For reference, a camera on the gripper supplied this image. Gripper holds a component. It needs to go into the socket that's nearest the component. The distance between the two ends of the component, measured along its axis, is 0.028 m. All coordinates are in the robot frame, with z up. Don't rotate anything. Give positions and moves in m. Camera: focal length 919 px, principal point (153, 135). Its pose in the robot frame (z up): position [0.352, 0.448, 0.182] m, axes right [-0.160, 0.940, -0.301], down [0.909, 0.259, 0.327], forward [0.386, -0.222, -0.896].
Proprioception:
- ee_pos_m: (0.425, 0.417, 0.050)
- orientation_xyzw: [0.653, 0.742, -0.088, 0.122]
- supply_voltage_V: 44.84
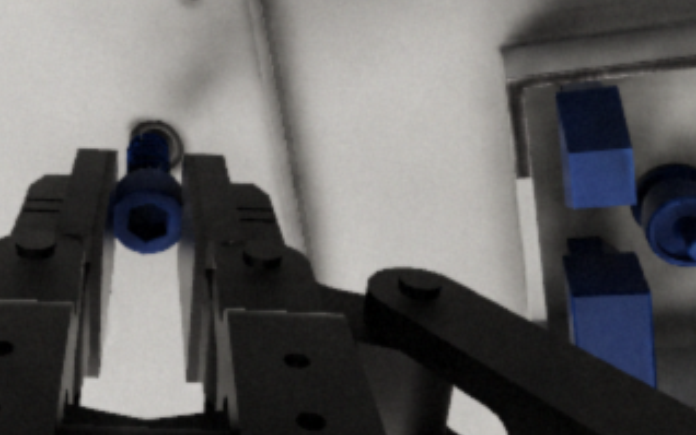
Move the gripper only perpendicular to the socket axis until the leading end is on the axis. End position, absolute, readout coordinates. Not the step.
(0.428, 0.416, 0.050)
